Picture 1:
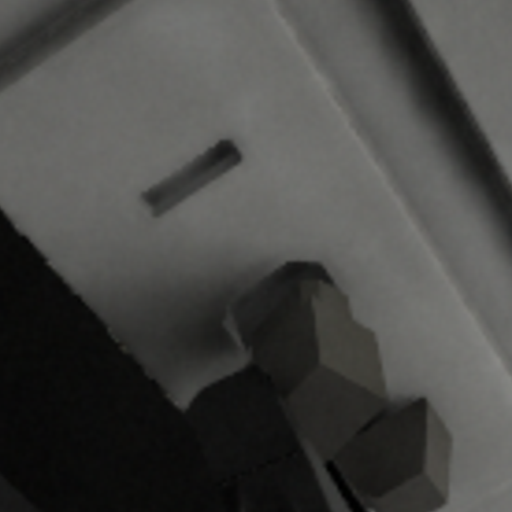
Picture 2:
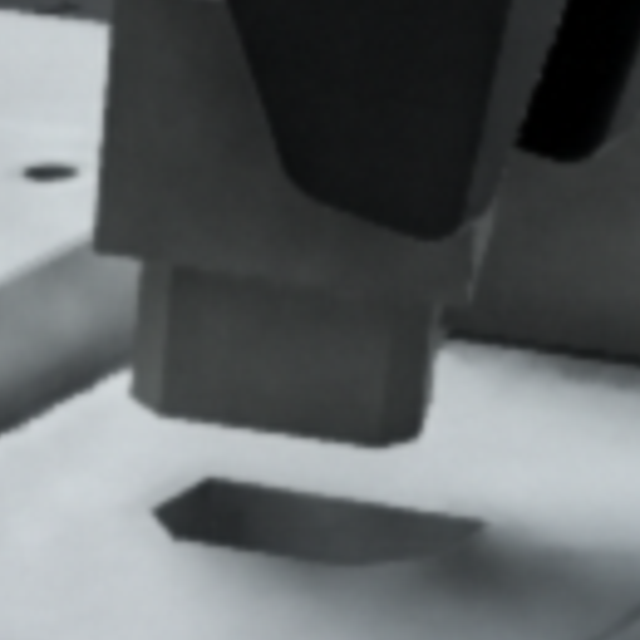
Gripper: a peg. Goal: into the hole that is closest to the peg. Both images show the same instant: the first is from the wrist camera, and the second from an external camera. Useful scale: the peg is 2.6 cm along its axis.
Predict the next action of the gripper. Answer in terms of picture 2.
Swing the peg's tail end 7 degrees to the left and 6 degrees further from the camera, pivoting on its leading end. Shift the peg 1.2 mm to the right and 1.3 mm nearer to the camera. Then slide it straight in.
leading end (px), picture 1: (295, 319)
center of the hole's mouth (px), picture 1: (275, 300)
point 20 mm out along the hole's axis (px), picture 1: (303, 371)
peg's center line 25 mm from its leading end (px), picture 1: (307, 425)
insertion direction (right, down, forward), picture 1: [-0.18, -0.58, 0.79]
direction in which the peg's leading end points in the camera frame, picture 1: [-0.04, -0.65, 0.76]
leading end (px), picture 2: (278, 405)
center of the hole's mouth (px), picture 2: (305, 524)
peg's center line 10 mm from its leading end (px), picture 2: (294, 241)
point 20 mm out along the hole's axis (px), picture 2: (291, 185)
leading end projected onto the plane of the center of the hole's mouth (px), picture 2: (283, 517)
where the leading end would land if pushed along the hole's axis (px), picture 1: (286, 297)

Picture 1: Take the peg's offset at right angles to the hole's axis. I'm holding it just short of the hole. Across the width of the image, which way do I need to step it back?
To the left.
